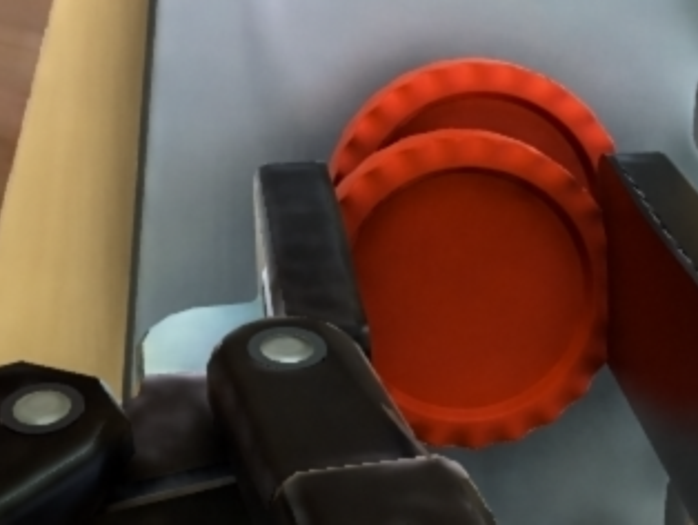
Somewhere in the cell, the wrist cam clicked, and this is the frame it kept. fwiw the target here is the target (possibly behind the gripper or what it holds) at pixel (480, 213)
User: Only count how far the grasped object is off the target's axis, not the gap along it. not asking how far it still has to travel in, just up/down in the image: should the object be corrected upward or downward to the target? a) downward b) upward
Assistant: b
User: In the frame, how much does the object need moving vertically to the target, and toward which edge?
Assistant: 6 mm, toward the top edge
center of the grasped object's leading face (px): [455, 279]
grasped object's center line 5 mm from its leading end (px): [464, 291]
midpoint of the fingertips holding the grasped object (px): [456, 236]
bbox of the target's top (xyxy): [329, 62, 629, 364]
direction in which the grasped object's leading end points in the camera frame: [-0.02, -0.06, 1.00]
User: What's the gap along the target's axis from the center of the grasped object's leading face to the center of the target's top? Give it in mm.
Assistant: Can't tell exactly from nearly end-on: roughly 0 to 7 mm. A side view would help.
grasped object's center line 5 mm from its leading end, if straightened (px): [464, 290]
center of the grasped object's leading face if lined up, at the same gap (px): [484, 218]
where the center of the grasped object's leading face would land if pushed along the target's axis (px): [451, 274]
